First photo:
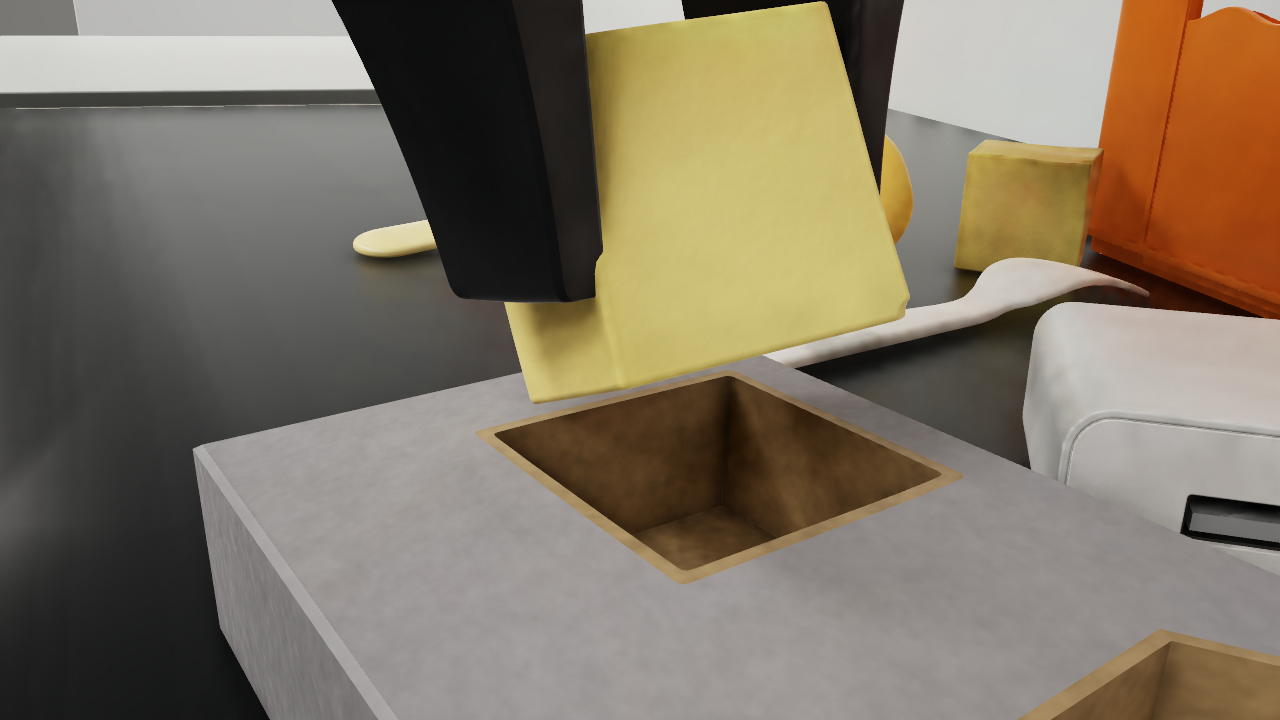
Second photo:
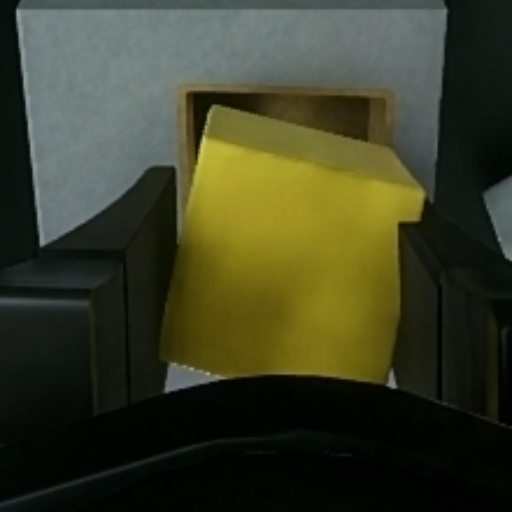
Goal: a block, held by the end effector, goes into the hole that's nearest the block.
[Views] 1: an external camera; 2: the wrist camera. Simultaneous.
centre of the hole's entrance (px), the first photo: (710, 453)
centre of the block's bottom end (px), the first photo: (707, 364)
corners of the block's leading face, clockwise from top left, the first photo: (529, 406), (765, 346), (918, 315), (620, 391)
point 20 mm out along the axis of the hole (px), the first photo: (717, 293)
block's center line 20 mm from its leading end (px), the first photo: (666, 197)
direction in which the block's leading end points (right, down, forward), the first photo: [0.24, 0.97, 0.00]
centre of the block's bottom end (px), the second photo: (282, 217)
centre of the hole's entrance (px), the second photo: (284, 178)
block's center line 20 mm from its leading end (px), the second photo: (286, 251)
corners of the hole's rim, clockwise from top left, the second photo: (185, 91), (387, 92), (379, 259), (190, 256)
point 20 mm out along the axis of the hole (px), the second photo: (290, 250)
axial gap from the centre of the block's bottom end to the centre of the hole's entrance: 12 mm
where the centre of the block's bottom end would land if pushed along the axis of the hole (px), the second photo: (280, 177)
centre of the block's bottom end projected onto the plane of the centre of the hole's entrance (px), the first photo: (703, 454)

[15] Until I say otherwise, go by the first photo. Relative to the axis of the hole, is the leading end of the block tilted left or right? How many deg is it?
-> 16 degrees right

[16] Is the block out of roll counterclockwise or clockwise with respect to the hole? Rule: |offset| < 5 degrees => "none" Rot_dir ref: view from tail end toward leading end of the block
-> clockwise

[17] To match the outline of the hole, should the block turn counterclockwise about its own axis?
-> yes

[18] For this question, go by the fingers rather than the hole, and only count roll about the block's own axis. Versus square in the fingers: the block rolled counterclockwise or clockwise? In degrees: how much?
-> 13 degrees clockwise

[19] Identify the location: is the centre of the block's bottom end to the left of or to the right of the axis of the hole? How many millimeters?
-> 1 mm left

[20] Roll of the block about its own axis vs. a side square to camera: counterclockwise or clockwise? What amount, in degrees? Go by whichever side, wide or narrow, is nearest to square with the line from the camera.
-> 24 degrees counterclockwise

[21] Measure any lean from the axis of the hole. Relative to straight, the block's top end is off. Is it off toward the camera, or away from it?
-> away

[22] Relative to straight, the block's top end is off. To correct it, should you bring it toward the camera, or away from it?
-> toward
